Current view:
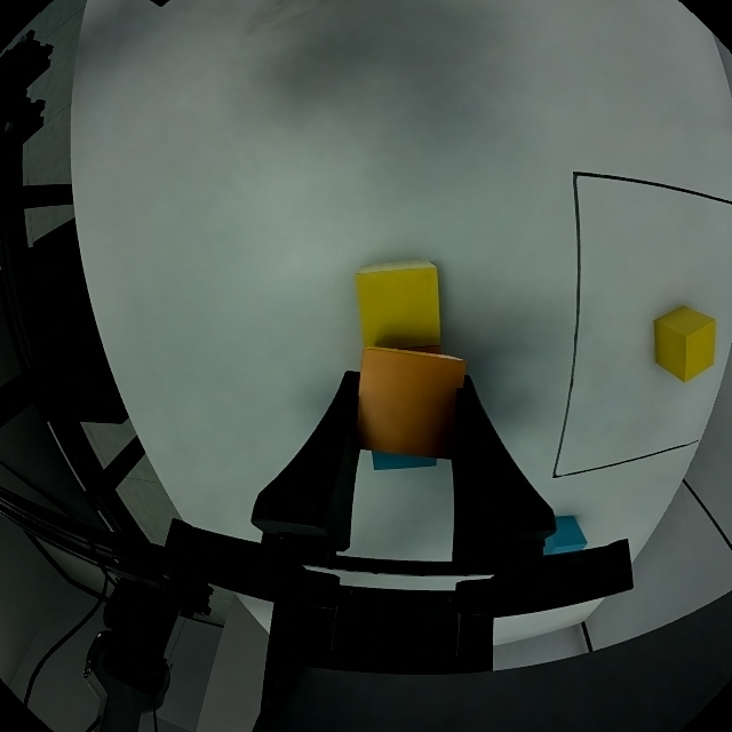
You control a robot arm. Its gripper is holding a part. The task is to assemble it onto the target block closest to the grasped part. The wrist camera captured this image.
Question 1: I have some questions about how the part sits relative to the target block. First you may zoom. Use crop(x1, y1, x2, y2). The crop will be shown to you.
crop(300, 290, 490, 480)
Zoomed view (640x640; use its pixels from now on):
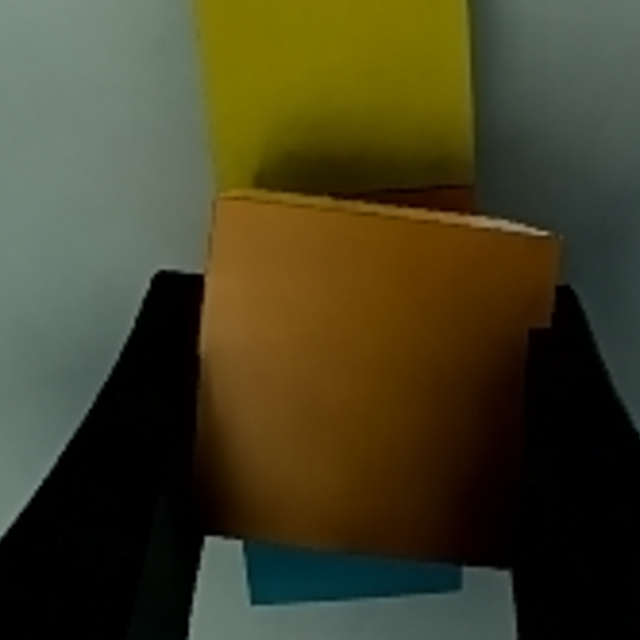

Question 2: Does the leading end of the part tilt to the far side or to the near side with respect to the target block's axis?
far side

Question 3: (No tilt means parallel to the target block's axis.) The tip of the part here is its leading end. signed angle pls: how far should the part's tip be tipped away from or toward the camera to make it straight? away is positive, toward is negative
-19°

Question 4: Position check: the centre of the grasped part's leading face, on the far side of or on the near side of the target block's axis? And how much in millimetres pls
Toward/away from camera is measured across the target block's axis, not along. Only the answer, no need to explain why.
2.6 mm to the near side

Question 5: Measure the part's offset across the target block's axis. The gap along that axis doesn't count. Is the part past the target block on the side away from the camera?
No

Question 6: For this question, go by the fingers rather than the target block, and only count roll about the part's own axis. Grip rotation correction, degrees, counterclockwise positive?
+5°

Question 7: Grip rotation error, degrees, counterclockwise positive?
-5°

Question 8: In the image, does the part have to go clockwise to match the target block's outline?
No.

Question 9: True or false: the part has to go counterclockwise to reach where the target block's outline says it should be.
True.

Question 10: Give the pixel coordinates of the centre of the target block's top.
(354, 313)

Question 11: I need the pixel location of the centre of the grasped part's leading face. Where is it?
(356, 336)

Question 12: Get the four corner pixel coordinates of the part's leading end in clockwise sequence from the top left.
(238, 187), (505, 220), (467, 479), (208, 448)

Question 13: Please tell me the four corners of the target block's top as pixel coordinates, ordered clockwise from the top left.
(214, 205), (476, 184), (479, 410), (241, 429)

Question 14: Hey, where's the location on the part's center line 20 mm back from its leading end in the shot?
(361, 359)

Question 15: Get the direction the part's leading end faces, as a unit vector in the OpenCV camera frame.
[0.08, -0.08, 0.99]

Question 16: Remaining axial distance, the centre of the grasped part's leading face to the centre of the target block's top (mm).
12.8 mm

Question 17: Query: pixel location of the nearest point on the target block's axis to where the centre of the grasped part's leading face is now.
(358, 351)

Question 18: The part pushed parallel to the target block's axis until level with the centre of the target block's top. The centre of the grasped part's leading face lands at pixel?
(351, 299)

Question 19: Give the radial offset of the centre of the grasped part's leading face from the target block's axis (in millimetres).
2.6
